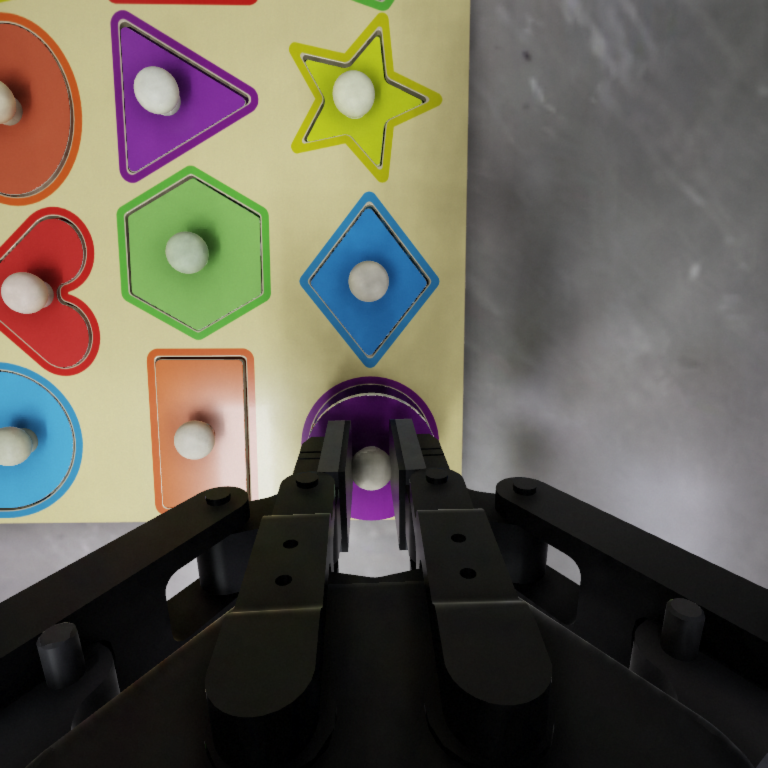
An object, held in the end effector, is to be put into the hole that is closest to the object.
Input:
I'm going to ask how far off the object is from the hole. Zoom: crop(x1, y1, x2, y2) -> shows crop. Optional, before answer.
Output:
crop(220, 340, 480, 600)
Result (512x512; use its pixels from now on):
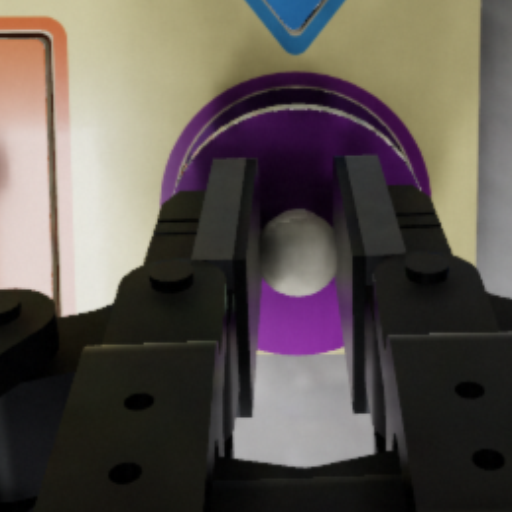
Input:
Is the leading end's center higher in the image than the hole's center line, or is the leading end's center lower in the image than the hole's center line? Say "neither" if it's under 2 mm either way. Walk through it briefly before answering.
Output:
Leading end at [297, 228], hole at [296, 206]
Gap along the axis ≈ 16.5 mm
Pushed straight in, it lands at [298, 204]
Its miss has a component of 2.0 px toward the top of the picture
Scale that way ≈ 5.41 px/mm
Offset = 2.0 / 5.41 = 0.4 mm
=> neither
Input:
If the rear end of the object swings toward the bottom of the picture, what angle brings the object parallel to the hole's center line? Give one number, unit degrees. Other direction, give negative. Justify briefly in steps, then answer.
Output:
Leading end at [297, 228]
10 mm back along its center line: [297, 251]
If it were straight, that would be at [297, 245]
The difference has a component of 5.8 px toward the bottom of the picture
At about 6.28 px/mm, that's 5.8 / 6.28 = 0.9 mm
Its rear end leans asin(0.9 / 10) = 5° that way, so its leading end points toward the top of the picture
=> -5
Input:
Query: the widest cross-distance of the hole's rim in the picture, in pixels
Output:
240 px
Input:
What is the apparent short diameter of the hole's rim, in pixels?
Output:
231 px
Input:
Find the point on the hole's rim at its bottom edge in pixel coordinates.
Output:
[296, 322]
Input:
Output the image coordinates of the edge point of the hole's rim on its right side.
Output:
[416, 206]
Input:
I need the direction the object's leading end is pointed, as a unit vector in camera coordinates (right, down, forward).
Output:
[-0.02, -0.22, 0.98]
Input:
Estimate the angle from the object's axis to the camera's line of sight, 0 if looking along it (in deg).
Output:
20°
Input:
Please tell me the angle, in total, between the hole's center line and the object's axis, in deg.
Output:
5°
